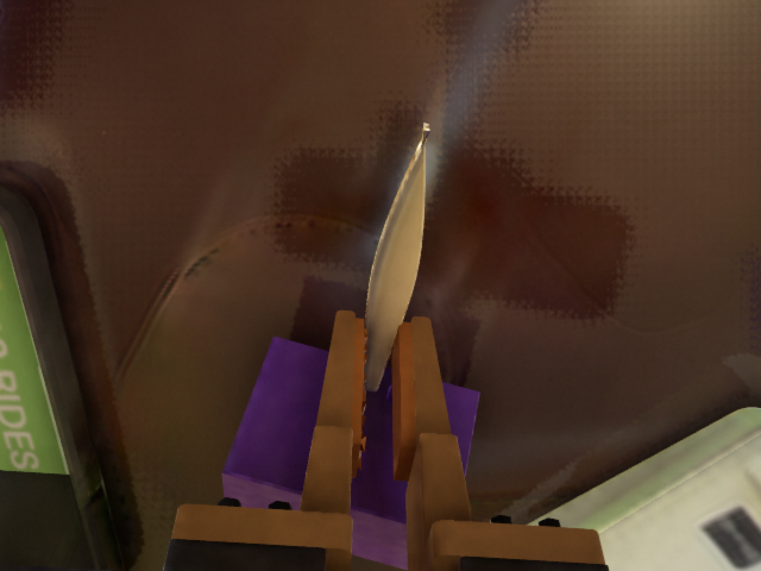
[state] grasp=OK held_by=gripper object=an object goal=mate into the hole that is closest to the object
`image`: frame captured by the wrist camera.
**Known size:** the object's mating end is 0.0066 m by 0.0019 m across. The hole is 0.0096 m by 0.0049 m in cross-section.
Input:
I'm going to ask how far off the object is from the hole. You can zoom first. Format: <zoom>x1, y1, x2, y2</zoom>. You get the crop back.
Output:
<zoom>260, 250, 490, 480</zoom>
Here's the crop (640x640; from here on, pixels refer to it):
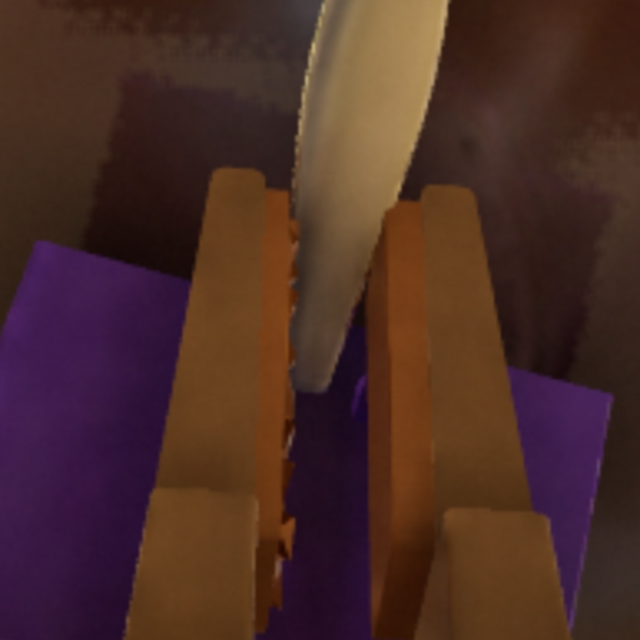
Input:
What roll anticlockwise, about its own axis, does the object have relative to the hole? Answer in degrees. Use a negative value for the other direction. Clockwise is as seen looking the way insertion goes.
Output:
+9
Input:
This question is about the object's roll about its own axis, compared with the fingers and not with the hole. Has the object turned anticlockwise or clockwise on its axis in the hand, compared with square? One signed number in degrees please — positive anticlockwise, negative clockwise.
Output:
-2
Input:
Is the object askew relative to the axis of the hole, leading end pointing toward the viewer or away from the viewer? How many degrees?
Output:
Toward, 18°
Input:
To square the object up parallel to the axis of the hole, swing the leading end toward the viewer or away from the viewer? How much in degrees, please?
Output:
Away, 18°
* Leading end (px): (300, 384)
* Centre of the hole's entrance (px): (407, 409)
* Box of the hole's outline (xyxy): [347, 371, 465, 448]
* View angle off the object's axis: 47°
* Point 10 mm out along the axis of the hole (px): (425, 355)
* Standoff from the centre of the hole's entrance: 3.1 mm
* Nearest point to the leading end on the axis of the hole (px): (412, 393)
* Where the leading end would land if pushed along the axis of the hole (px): (296, 401)
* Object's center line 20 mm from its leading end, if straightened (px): (330, 266)
